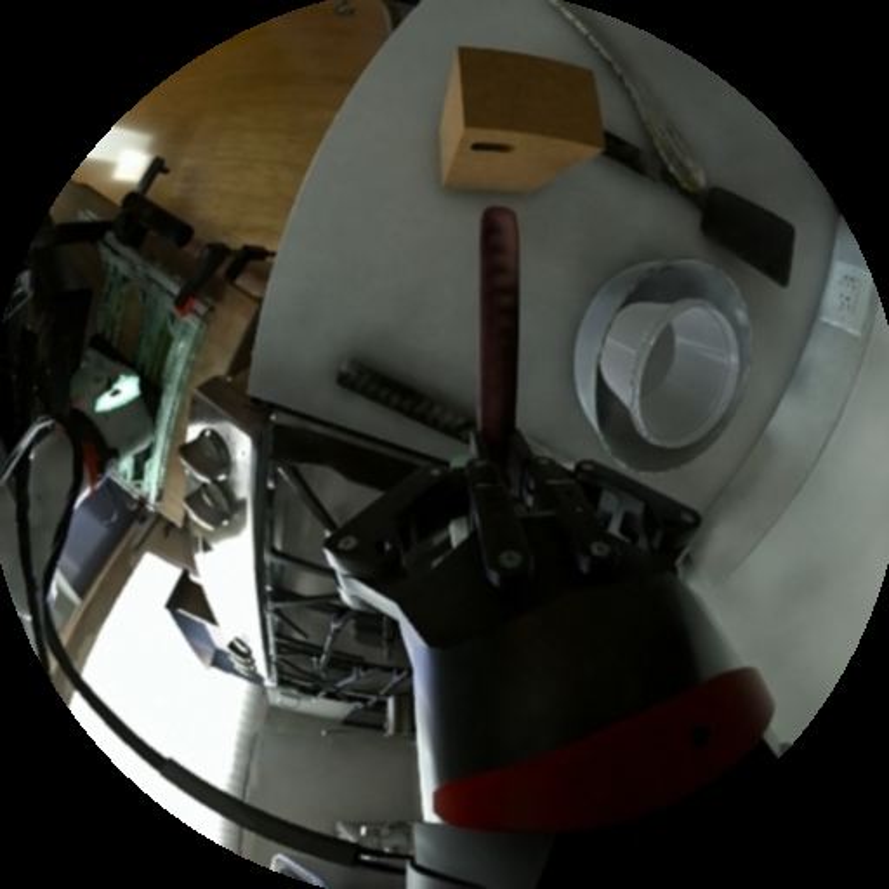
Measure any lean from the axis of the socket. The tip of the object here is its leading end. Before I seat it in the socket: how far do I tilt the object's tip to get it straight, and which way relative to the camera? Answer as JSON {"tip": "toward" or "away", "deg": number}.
{"tip": "toward", "deg": 5}
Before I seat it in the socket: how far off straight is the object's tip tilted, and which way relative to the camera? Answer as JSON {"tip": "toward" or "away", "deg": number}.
{"tip": "away", "deg": 5}
